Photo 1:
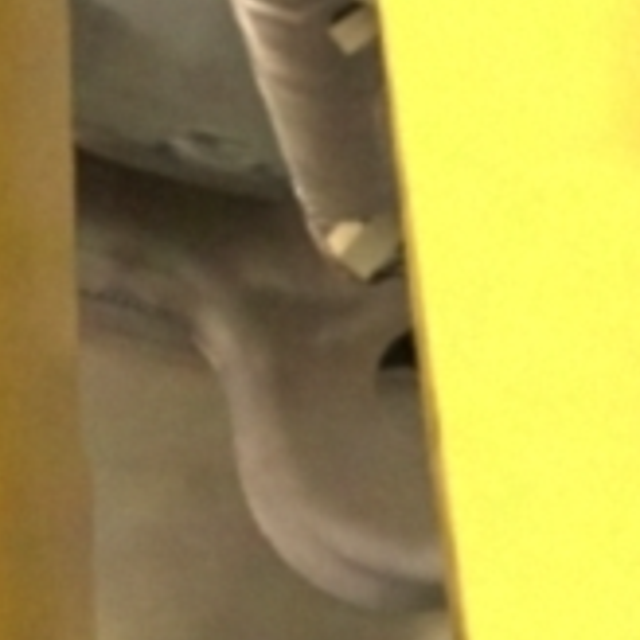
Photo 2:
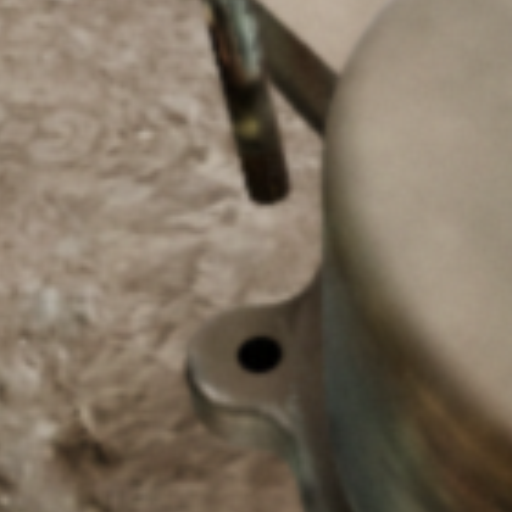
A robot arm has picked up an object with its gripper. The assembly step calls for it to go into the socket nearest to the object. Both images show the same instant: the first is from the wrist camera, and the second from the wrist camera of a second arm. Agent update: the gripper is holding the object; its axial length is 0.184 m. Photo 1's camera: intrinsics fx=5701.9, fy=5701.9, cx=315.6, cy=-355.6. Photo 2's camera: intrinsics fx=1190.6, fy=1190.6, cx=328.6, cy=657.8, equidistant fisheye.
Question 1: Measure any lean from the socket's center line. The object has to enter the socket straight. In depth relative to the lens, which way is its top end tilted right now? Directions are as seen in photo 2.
Away from the lens

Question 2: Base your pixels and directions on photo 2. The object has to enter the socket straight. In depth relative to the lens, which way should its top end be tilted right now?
Toward the lens

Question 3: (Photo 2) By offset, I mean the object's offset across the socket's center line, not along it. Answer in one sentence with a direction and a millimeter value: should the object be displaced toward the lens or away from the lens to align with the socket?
It should be displaced 6 mm toward the lens.

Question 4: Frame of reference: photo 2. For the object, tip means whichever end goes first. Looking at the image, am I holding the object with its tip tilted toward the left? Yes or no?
No

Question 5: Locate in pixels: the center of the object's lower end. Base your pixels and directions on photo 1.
[371, 228]

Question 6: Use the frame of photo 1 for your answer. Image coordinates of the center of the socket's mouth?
[433, 383]

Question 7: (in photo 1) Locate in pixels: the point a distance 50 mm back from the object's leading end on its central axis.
[339, 97]

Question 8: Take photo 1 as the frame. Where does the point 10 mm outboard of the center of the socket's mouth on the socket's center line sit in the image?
[465, 342]

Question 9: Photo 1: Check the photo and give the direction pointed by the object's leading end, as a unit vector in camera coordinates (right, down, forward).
[0.03, 0.20, 0.98]

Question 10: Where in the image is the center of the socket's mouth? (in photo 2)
[259, 354]

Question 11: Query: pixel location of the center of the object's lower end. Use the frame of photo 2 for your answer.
[270, 193]

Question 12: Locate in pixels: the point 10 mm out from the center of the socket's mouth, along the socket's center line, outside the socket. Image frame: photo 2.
[253, 309]

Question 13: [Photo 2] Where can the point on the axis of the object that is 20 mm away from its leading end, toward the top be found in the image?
[238, 50]

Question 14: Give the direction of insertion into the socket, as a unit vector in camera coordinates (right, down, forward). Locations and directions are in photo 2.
[0.02, 0.34, 0.94]

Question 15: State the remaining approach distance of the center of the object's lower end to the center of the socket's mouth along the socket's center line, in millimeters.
24 mm

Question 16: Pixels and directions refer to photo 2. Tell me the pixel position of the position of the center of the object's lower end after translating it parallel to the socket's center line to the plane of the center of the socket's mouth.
[281, 314]

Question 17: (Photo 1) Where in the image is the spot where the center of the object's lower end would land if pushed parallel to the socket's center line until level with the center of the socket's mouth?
[300, 337]
